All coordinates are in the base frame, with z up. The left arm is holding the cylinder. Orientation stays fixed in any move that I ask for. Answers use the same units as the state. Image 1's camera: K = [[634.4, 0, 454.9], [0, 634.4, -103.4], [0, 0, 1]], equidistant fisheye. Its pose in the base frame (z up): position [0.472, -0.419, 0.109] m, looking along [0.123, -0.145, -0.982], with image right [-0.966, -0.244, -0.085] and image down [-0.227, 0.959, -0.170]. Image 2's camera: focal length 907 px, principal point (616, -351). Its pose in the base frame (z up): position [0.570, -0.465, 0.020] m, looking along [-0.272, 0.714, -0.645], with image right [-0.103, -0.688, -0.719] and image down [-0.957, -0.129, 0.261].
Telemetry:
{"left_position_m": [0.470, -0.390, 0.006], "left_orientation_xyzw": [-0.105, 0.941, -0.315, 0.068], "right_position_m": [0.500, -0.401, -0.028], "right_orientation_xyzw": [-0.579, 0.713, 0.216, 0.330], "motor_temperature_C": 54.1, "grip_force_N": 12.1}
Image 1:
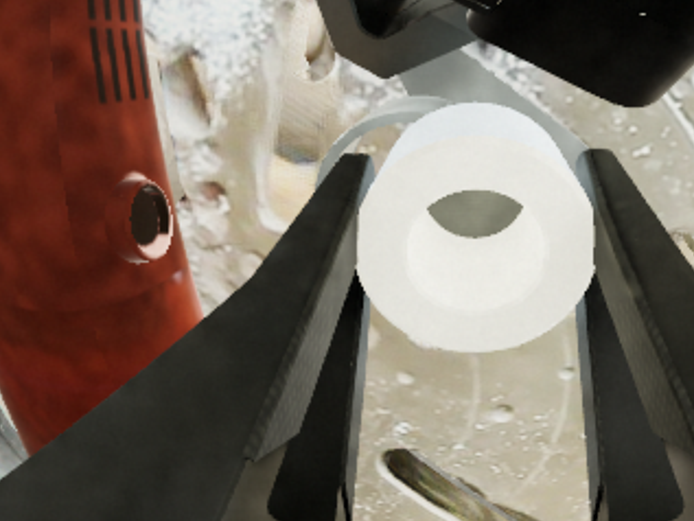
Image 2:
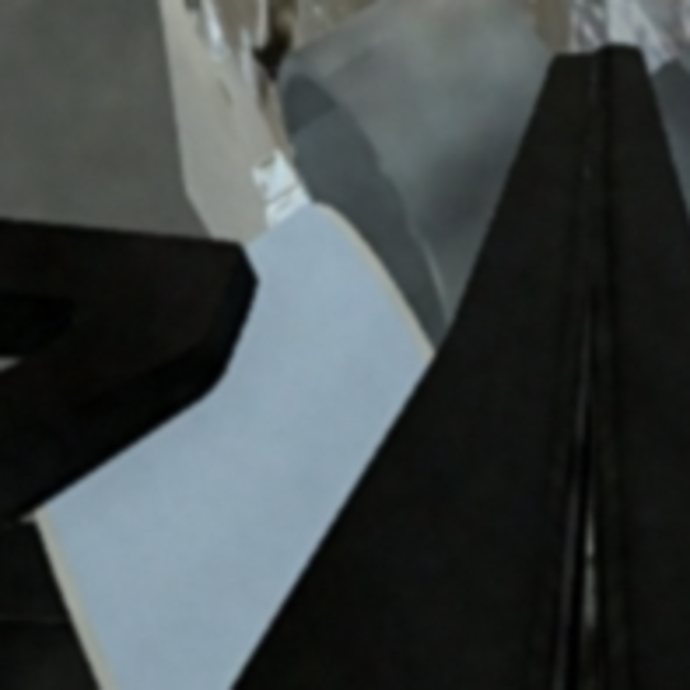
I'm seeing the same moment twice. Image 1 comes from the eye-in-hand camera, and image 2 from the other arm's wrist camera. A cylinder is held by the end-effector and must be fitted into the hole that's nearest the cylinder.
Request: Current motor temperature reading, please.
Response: 54.1 C
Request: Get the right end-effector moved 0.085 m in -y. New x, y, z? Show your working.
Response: Now at [0.500, -0.401, -0.028]
Move by [0.000, -0.085, 0.000]
x: 0.500 + 0.000 = 0.500
y: -0.401 - 0.085 = -0.486
z: -0.028 + 0.000 = -0.028
=> [0.500, -0.486, -0.028]
